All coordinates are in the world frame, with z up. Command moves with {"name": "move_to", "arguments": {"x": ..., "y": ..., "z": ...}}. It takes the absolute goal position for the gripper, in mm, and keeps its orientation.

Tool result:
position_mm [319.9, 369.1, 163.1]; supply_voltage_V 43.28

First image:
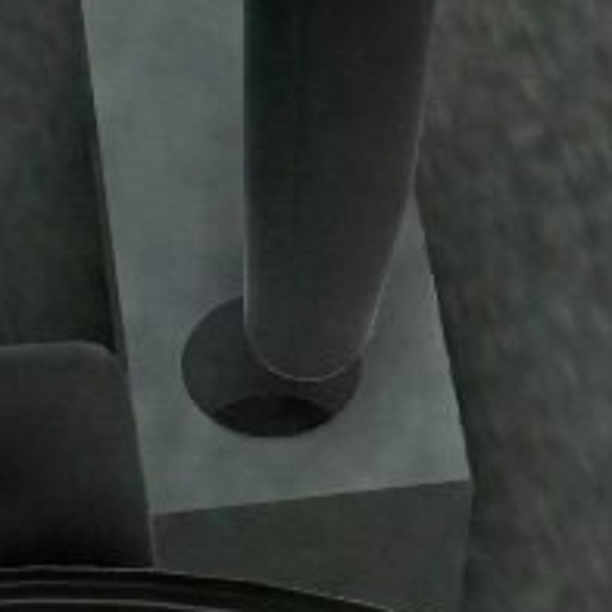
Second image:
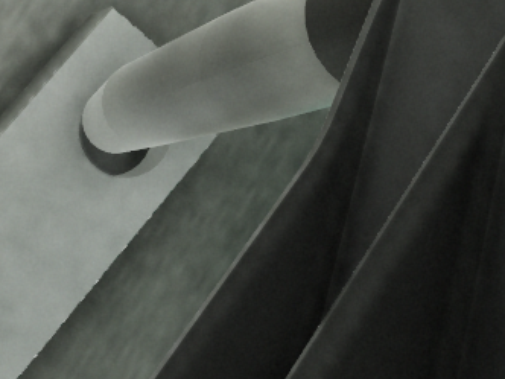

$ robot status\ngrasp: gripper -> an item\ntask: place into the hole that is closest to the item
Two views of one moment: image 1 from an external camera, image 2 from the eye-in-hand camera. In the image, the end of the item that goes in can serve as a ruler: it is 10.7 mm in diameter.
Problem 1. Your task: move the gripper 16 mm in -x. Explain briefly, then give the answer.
Now at [319.9, 369.1, 163.1]
Move by [-16.0, 0.0, 0.0]
x: 319.9 - 16.0 = 303.9
y: 369.1 + 0.0 = 369.1
z: 163.1 + 0.0 = 163.1
Answer: {"name": "move_to", "arguments": {"x": 303.9, "y": 369.1, "z": 163.1}}
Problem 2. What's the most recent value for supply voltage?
43.28 V
